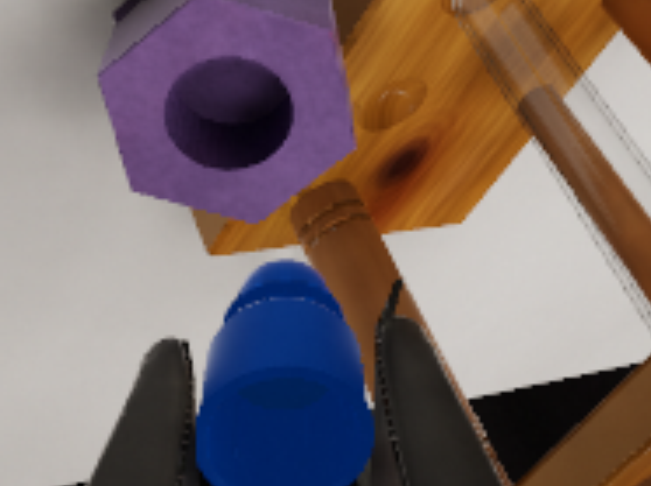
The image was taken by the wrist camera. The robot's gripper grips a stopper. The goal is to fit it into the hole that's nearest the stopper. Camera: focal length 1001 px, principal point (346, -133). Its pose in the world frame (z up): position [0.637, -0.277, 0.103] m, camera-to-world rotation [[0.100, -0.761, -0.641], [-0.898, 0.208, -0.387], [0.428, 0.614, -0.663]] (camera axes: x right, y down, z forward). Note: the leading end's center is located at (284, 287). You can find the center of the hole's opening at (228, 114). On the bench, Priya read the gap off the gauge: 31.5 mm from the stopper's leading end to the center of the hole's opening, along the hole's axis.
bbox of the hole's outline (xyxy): [163, 56, 293, 170]
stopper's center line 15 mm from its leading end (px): (283, 396)
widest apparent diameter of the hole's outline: 130 px
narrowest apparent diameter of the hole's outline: 113 px
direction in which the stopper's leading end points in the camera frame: [-0.06, -0.29, 0.96]
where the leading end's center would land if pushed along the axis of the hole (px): (285, 130)
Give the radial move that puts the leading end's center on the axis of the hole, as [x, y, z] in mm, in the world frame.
[1.9, 6.9, -4.0]
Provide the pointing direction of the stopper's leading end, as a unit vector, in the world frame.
[-0.40, -0.38, -0.84]
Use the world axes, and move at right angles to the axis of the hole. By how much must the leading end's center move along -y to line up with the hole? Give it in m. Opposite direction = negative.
-0.0069
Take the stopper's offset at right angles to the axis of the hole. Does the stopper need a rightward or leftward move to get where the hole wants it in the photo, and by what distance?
Leftward, 7.9 mm
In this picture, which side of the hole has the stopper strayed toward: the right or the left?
It has strayed toward the right.
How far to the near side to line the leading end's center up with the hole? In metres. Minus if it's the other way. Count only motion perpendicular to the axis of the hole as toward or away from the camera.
0.0021
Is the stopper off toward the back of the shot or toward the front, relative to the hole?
Toward the back
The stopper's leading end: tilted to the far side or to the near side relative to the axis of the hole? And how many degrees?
0°
